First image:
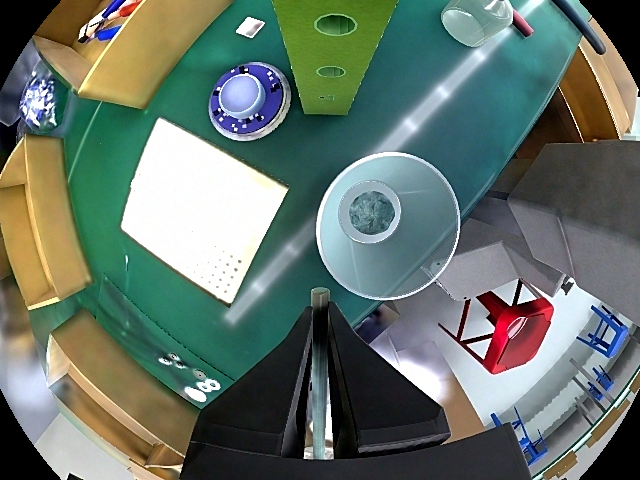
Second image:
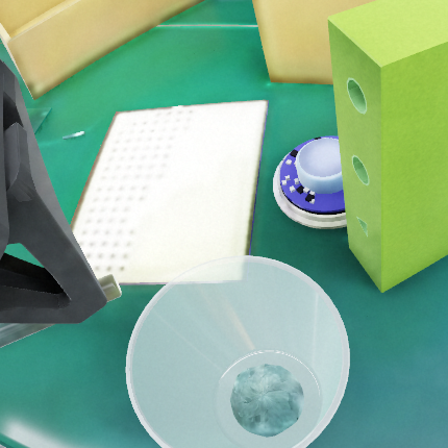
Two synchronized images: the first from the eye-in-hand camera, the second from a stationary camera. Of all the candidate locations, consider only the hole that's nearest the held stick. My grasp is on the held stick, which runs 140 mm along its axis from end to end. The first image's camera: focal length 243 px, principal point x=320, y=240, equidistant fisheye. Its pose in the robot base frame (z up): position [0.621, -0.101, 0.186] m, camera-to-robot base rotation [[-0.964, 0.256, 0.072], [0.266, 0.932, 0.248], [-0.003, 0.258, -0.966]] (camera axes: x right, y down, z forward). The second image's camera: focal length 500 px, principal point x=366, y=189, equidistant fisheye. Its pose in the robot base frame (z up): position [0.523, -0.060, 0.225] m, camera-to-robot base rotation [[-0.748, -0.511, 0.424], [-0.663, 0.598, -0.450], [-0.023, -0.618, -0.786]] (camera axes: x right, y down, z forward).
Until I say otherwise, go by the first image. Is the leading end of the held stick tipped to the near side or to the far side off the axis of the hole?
Far side

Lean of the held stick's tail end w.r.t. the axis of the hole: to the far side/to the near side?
Near side

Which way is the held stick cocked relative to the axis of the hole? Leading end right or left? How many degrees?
1 degree left

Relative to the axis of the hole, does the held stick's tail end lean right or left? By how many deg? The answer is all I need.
1 degree right

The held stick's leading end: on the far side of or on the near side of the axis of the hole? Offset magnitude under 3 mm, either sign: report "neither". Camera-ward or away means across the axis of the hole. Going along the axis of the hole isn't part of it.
neither

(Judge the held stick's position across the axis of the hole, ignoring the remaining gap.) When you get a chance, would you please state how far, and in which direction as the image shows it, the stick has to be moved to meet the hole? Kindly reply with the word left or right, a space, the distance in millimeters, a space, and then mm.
right 2 mm

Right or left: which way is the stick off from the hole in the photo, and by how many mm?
Left, 2 mm
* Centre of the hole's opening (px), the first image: x=331, y=72
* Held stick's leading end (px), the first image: x=320, y=289
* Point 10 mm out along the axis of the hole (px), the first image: x=330, y=93
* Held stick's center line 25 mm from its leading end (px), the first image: x=320, y=337
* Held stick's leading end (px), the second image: x=117, y=284
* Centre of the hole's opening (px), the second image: x=360, y=170
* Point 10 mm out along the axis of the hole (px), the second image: x=336, y=182
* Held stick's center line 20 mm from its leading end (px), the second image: x=66, y=305
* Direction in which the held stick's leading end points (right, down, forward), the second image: [0.84, -0.36, 0.41]
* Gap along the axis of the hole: 95 mm
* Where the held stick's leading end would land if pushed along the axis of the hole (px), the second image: x=357, y=166
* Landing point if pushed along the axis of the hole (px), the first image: x=325, y=71

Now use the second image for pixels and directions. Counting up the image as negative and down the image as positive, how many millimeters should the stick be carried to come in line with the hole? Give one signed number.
+2 mm

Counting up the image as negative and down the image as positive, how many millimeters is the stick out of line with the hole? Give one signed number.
-2 mm
